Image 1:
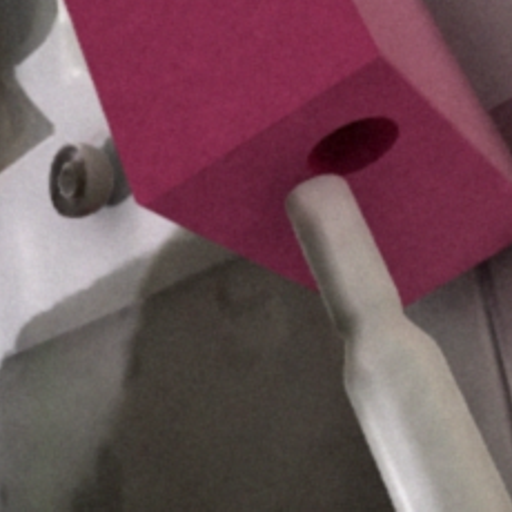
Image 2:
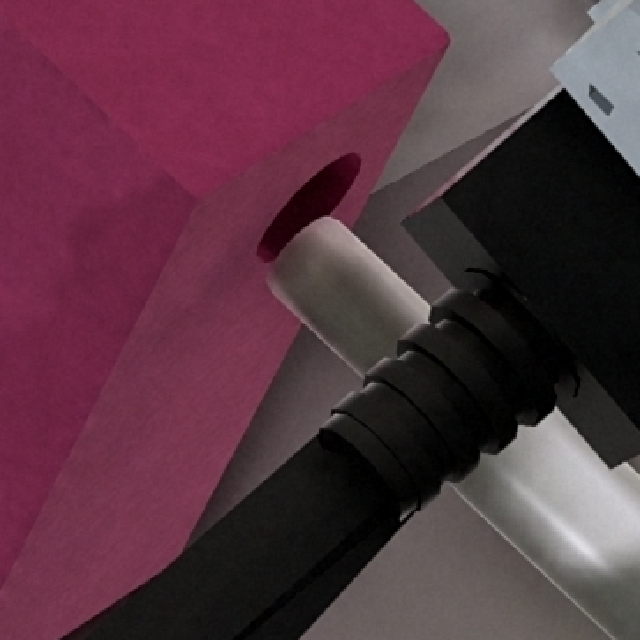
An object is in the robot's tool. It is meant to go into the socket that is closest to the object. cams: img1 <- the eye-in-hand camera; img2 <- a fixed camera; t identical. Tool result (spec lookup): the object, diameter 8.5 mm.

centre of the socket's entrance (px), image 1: x=353, y=148
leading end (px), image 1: x=313, y=191
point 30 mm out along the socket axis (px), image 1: x=497, y=446
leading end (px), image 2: x=296, y=248
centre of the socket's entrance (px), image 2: x=309, y=207
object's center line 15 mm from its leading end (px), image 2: x=464, y=405
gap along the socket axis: 2 mm
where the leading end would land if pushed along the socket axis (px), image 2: x=269, y=223
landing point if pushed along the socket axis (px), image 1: x=304, y=169
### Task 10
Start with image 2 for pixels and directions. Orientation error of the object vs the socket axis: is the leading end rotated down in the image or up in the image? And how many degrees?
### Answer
0°
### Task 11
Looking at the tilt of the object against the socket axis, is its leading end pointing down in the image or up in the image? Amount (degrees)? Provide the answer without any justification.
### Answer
0°
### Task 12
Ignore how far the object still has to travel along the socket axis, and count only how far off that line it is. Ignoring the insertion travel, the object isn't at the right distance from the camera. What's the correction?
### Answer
Move it farther from the camera.
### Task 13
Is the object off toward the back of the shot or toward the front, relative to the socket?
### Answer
Toward the front
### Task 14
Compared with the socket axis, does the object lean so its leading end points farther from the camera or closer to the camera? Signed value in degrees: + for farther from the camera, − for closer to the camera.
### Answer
1
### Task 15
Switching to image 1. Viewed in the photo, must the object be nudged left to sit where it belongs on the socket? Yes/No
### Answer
No
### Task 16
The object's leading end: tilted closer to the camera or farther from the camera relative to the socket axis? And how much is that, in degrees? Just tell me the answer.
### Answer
1° farther
